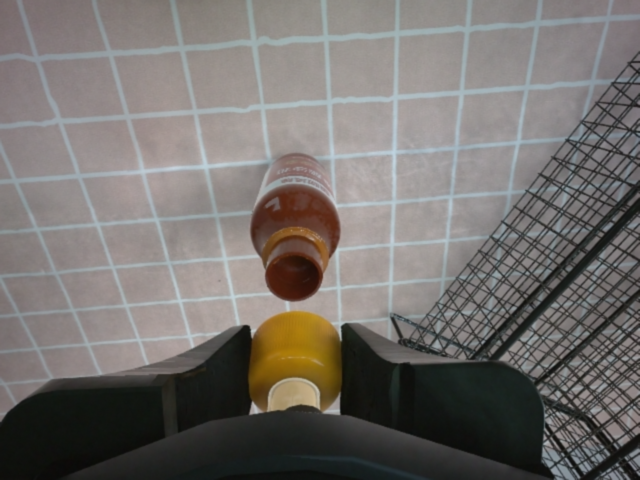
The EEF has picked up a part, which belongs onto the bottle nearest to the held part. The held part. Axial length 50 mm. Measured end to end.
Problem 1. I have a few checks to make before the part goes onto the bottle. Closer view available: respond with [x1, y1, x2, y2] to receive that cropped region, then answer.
[190, 190, 430, 430]
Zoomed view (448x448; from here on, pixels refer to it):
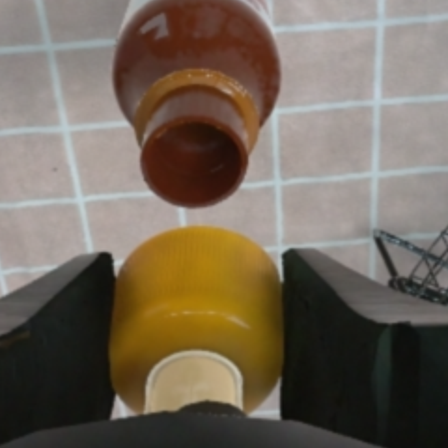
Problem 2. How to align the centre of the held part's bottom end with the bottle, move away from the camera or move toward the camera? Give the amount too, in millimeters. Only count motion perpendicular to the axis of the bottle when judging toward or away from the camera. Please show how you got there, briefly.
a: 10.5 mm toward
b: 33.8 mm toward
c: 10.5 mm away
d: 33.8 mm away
Leading end at (198, 292), bottle at (194, 164)
Gap along the axis ≈ 30.0 mm
Pushed straight on, it lands at (200, 203)
Its miss has a component of 38.8 px away from the camera
Scale that way ≈ 3.68 px/mm
Offset = 38.8 / 3.68 = 10.5 mm
Answer: a
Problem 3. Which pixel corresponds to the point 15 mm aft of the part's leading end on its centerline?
(197, 352)
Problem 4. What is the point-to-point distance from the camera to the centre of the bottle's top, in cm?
15.2 cm
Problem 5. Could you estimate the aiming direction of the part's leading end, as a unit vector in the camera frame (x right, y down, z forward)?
[-0.05, -0.43, 0.90]
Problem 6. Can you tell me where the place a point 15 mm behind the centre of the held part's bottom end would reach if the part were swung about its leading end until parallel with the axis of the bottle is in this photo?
(197, 352)
